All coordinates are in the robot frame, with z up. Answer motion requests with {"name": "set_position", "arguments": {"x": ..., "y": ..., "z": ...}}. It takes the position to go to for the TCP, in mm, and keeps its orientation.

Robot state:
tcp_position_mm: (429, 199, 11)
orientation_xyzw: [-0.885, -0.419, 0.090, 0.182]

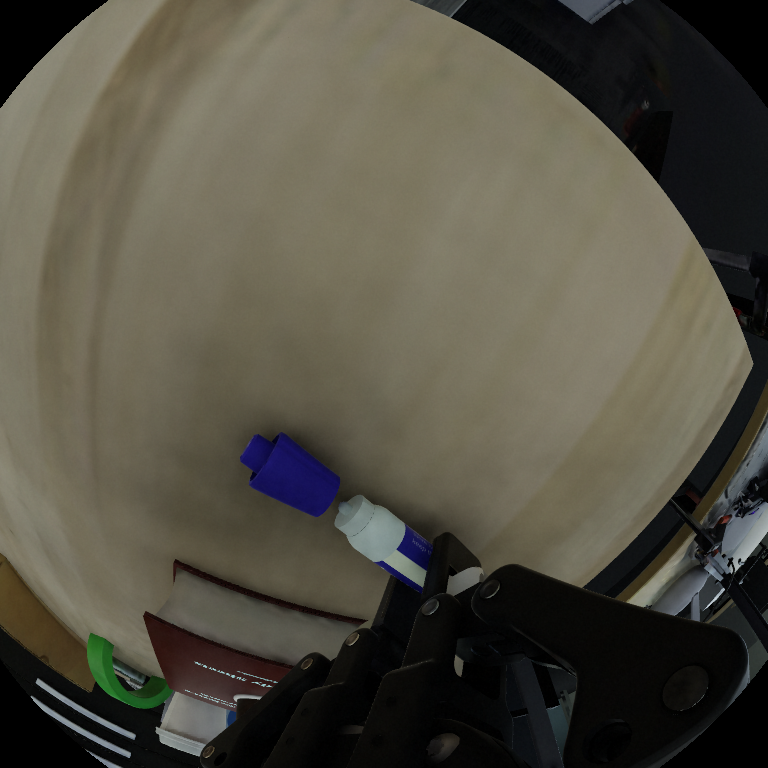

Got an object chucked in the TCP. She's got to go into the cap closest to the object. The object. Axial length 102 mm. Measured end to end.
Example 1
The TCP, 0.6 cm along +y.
{"name": "set_position", "arguments": {"x": 429, "y": 205, "z": 11}}

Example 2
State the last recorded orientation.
[-0.885, -0.419, 0.090, 0.182]
